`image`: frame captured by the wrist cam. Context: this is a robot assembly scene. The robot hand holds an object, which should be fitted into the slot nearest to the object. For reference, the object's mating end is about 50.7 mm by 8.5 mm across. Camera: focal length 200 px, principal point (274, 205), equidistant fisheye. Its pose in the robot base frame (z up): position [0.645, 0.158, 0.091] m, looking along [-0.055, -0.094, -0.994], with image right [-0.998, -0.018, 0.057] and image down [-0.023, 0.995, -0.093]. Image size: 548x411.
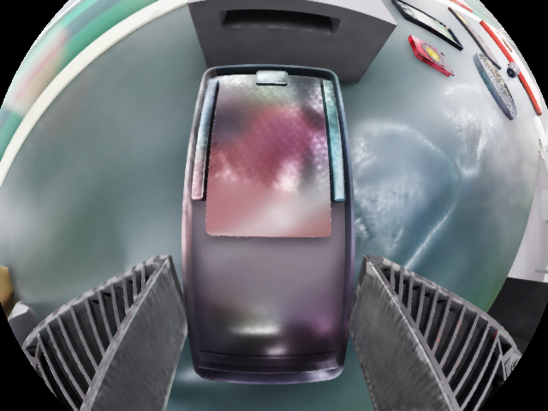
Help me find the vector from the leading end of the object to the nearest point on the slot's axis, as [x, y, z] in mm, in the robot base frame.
[-3.0, 0.0, 7.3]

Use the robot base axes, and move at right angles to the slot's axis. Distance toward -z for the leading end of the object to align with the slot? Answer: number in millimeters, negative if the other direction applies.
-7.3

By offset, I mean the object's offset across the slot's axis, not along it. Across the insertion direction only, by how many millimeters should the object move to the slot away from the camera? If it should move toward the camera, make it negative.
-7.2 mm

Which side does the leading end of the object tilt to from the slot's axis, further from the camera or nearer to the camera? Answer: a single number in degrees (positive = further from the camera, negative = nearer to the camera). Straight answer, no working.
1.5

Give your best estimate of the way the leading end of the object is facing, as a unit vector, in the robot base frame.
[0.01, -1.00, -0.03]

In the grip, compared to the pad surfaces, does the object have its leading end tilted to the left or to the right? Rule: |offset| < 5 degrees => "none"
none

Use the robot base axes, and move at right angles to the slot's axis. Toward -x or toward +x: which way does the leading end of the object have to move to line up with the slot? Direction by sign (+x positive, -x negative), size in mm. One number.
-3.0

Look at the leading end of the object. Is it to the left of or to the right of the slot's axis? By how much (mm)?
3.3 mm left

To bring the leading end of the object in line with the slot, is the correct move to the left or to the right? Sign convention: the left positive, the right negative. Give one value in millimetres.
-3.3
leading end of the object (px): (270, 71)
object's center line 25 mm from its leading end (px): (269, 123)
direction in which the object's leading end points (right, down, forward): [0.01, -0.99, 0.12]
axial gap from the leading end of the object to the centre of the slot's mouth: 29.0 mm
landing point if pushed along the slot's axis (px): (272, 31)
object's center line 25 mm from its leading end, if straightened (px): (268, 124)
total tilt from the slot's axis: 1.5 degrees
